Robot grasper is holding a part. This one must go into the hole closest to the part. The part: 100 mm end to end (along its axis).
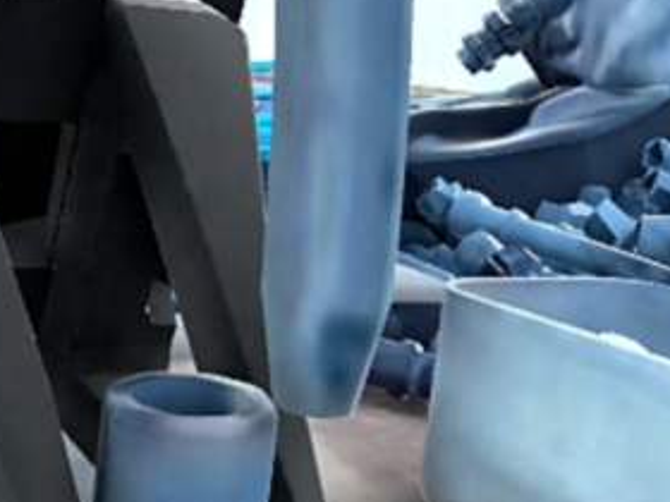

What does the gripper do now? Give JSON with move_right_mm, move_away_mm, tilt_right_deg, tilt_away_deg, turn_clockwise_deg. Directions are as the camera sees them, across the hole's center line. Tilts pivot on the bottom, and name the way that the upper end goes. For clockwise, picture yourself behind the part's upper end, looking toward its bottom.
{"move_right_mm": -10.3, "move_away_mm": 3.2, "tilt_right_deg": 0, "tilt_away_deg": 1, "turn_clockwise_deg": 0}

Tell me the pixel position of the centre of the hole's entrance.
(190, 396)

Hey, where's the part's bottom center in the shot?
(314, 403)

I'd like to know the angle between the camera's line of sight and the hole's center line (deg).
72

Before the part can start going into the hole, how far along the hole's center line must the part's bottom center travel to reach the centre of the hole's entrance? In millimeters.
1 mm

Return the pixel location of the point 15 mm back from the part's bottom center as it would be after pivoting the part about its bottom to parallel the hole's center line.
(333, 217)
